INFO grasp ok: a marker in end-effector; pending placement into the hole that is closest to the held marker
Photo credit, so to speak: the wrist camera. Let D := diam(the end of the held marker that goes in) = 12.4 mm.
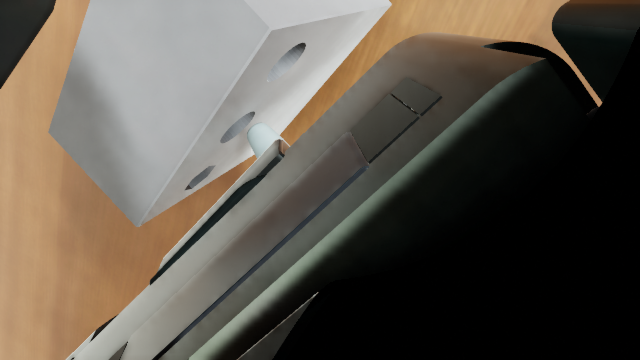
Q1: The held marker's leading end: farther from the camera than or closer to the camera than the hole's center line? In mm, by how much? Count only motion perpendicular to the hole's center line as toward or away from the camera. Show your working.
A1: Leading end at (255, 128), hole at (237, 127)
Gap along the axis ≈ 4.0 mm
Pushed straight in, it lands at (246, 119)
Its miss has a component of 0.0 px farther from the camera
Scale that way ≈ 0.72 px/mm
Offset = 0.0 / 0.72 = 0.0 mm
Answer: 0.0 mm
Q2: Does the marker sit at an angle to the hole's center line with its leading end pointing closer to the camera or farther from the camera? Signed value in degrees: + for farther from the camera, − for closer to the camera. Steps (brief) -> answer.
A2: If it were straight, the marker would be seen about 79° from end-on
It's seen about 60° from end-on
Its tail end leans 79 - 60 = 19° closer to the camera, so its leading end points farther from the camera
Answer: 19
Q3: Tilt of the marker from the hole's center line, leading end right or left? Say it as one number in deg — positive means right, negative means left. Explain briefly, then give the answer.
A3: Leading end at (255, 128)
10 mm back along its center line: (272, 151)
If it were straight, that would be at (276, 151)
The difference has a component of 2.9 px left
At about 3.15 px/mm, that's 2.9 / 3.15 = 0.9 mm
Its tail end leans asin(0.9 / 10) = 5° that way, so its leading end points right
Answer: 5
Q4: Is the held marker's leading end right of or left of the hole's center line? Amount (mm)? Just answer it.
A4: Right, 3.8 mm
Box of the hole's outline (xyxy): [220, 111, 255, 143]
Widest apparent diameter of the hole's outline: 46 px
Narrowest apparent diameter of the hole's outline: 11 px
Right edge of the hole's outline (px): (254, 112)
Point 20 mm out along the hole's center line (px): (280, 173)
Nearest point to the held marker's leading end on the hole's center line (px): (246, 136)
